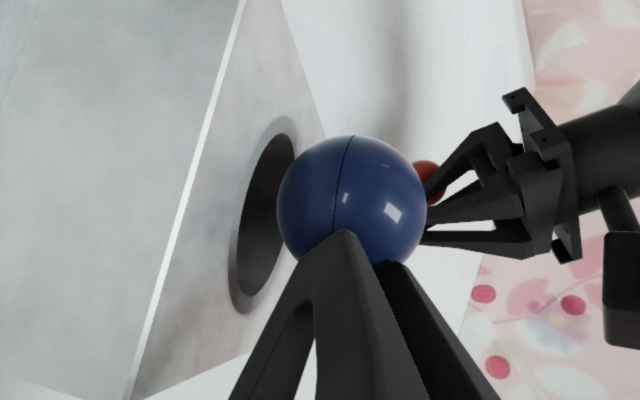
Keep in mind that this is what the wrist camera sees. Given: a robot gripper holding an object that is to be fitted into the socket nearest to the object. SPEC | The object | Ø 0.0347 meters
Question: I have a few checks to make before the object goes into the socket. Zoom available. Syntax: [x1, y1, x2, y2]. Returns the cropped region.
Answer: [110, 0, 490, 380]
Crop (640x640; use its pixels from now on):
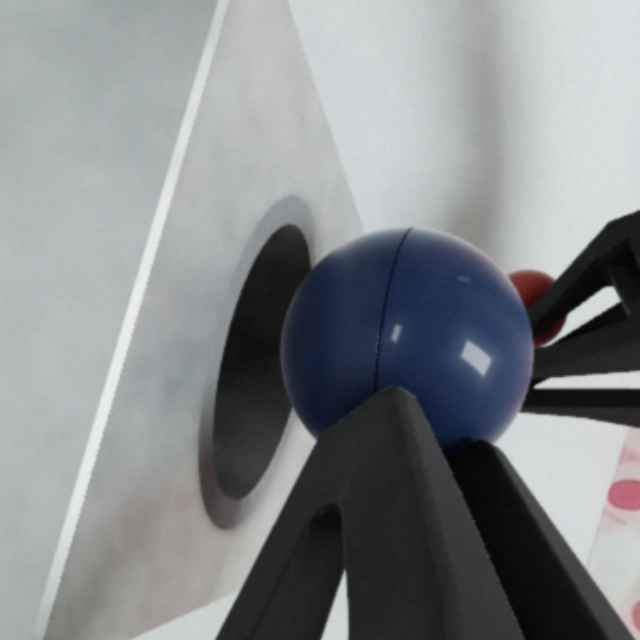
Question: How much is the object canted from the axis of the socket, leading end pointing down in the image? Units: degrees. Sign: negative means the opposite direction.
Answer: 5
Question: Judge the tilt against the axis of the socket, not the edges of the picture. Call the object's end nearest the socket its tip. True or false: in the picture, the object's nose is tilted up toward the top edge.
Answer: False
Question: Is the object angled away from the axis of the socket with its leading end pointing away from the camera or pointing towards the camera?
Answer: Away
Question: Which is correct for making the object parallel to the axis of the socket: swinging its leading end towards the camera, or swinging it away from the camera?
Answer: Towards
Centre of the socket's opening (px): (270, 362)
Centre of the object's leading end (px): (288, 339)
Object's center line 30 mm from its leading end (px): (496, 362)
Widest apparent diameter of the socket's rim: 282 px
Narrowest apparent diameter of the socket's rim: 80 px
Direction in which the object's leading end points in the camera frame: [-0.96, -0.10, 0.26]
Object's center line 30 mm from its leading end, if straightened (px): (494, 381)
